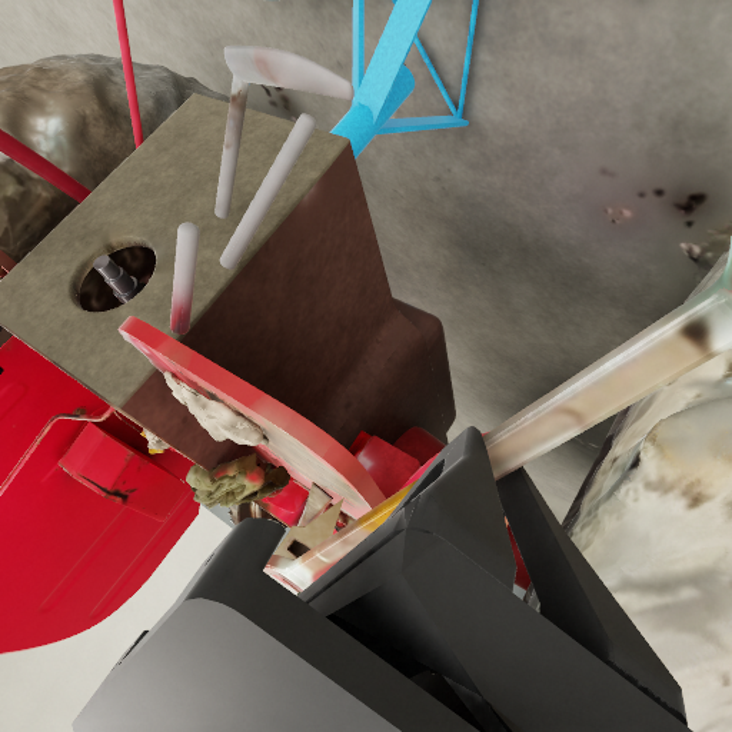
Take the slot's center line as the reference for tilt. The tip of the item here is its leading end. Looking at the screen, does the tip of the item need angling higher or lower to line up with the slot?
Higher

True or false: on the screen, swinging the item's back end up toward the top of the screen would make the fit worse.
True

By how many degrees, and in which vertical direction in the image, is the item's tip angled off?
14° down

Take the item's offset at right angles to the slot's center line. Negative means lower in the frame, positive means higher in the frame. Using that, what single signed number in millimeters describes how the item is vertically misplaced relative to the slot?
-11.0 mm

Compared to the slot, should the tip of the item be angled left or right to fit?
Right.

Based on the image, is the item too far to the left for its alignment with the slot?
Yes
